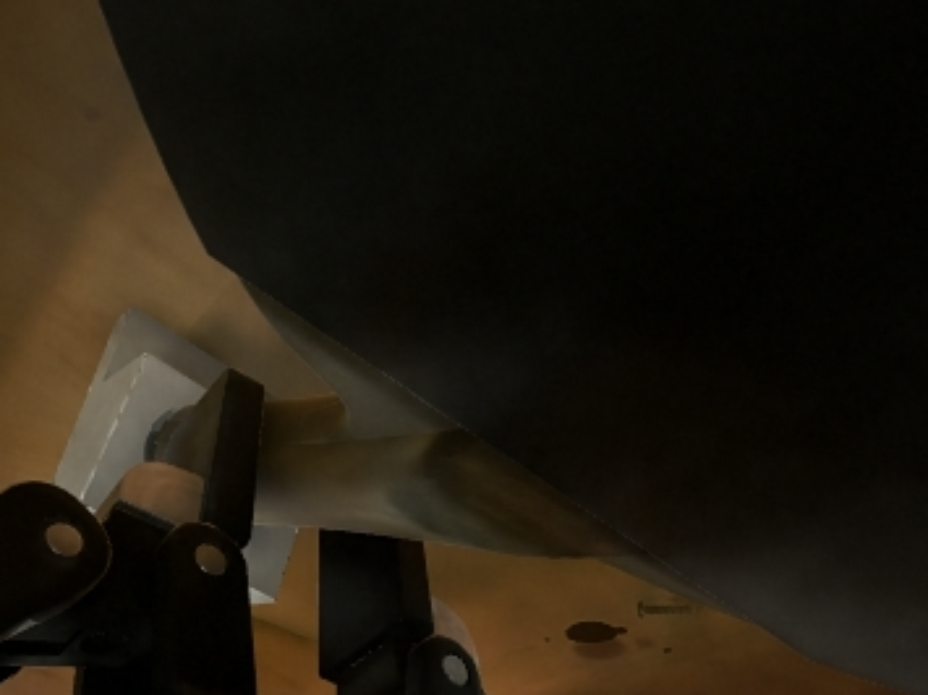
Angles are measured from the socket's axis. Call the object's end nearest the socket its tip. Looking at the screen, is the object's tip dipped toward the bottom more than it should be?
No
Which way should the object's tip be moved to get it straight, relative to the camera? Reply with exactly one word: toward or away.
toward
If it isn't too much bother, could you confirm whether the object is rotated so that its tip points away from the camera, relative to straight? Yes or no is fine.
Yes
